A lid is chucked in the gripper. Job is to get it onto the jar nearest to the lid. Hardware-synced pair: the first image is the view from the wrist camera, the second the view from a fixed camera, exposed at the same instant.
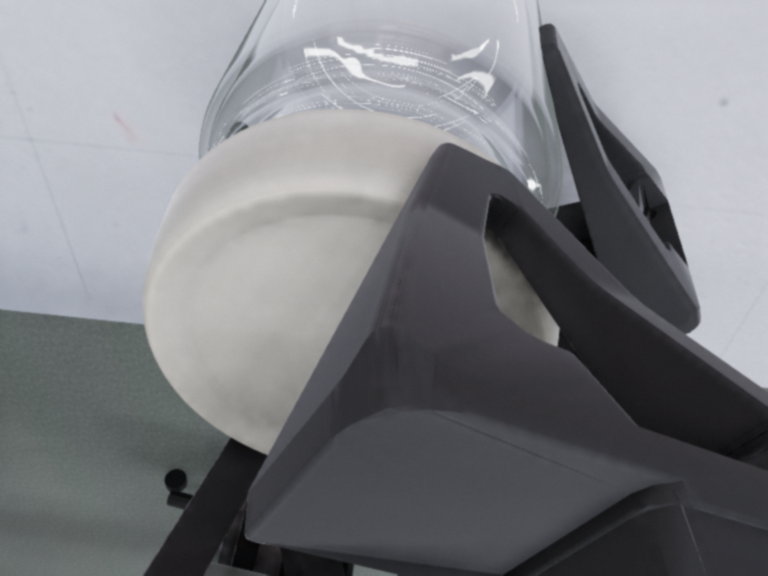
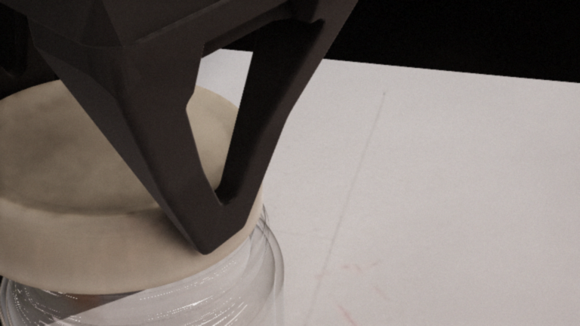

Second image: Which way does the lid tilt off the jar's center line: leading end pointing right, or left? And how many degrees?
4° left

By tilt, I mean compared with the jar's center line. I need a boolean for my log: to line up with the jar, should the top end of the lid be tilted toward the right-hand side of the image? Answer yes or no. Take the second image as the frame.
no

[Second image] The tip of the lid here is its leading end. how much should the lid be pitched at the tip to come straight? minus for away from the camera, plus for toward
+3°

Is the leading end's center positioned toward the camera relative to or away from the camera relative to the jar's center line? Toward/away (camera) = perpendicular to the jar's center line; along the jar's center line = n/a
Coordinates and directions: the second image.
Away

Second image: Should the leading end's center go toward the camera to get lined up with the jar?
Yes
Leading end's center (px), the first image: (357, 290)
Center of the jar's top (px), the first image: (367, 251)
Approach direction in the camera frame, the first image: [0.10, -0.71, 0.70]
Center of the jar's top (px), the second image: (138, 214)
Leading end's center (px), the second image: (117, 193)
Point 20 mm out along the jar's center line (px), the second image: (130, 154)
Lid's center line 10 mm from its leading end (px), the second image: (115, 163)
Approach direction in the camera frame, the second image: [0.00, 0.86, 0.51]
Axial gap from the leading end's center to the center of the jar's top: 5.6 mm
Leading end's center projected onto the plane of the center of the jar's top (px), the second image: (119, 209)
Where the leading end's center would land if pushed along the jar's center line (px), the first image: (360, 272)

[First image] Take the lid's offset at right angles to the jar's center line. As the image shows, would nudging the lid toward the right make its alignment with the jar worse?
No

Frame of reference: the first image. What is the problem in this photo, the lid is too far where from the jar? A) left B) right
A
